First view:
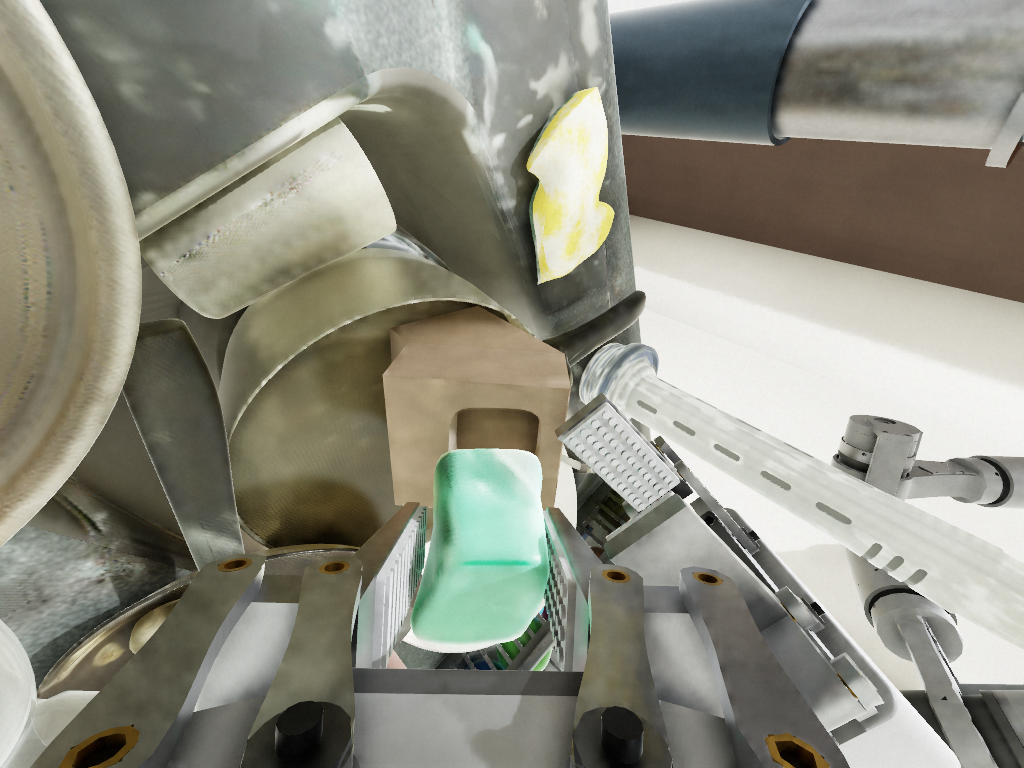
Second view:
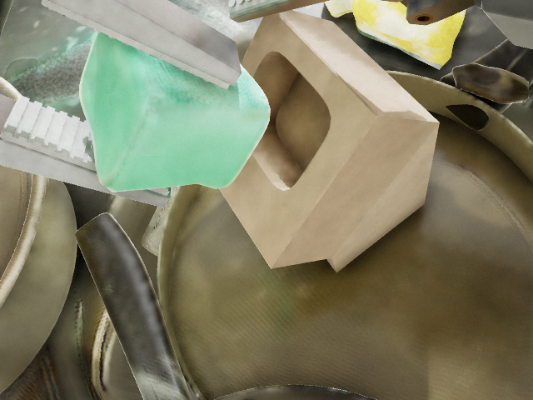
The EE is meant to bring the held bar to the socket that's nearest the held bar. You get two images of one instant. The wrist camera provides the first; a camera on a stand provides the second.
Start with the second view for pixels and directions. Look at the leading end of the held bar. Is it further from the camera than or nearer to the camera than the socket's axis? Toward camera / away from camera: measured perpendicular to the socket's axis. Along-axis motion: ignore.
further

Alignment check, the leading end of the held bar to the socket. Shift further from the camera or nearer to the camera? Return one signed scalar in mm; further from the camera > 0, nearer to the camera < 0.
-1

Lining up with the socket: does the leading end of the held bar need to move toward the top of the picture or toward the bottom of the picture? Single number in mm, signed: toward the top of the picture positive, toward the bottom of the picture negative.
-1

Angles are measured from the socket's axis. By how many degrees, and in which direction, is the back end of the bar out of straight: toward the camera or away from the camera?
5°, toward the camera

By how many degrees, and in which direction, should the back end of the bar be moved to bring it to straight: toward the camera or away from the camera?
5°, away from the camera
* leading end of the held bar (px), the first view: (486, 495)
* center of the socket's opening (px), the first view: (493, 453)
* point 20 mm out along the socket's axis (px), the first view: (488, 483)
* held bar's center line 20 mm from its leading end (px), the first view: (483, 539)
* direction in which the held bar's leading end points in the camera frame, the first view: [-0.01, -0.51, 0.86]
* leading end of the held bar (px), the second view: (215, 113)
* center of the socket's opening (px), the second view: (278, 120)
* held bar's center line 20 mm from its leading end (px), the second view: (169, 108)
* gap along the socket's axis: 29 mm
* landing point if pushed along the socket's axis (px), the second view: (275, 118)
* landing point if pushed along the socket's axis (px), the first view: (493, 450)

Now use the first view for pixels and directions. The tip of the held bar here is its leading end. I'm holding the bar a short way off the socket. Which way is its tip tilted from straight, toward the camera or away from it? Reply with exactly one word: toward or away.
toward

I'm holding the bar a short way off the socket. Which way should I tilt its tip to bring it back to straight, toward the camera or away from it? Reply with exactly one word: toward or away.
away
